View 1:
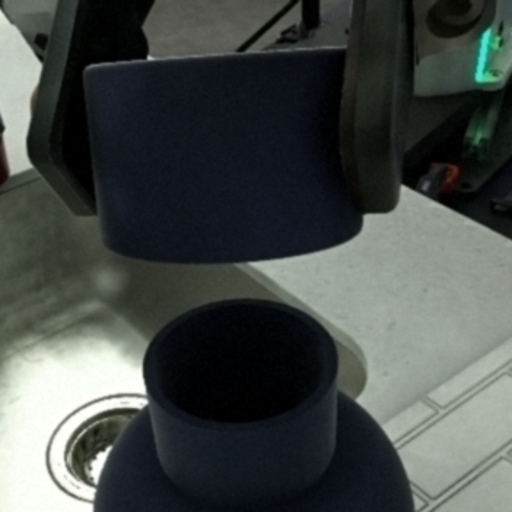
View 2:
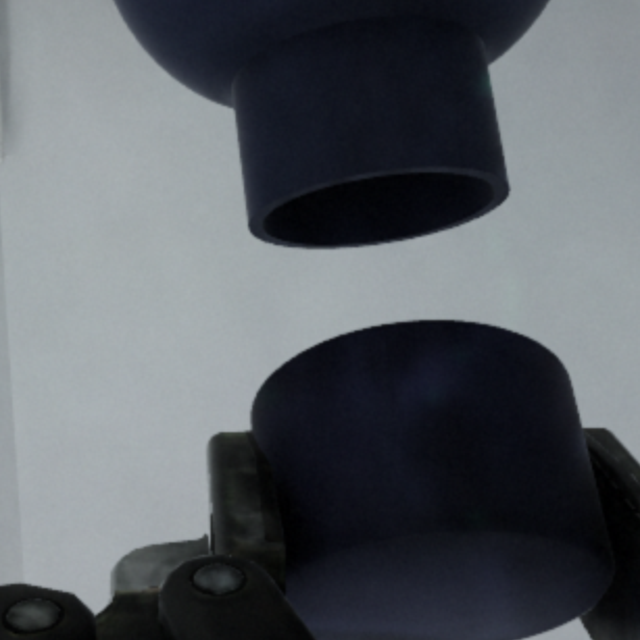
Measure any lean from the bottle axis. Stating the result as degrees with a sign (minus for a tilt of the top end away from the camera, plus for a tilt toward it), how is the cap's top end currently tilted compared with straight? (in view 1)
-22.1°

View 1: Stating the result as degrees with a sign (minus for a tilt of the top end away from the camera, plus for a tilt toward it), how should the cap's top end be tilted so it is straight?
+22.1°
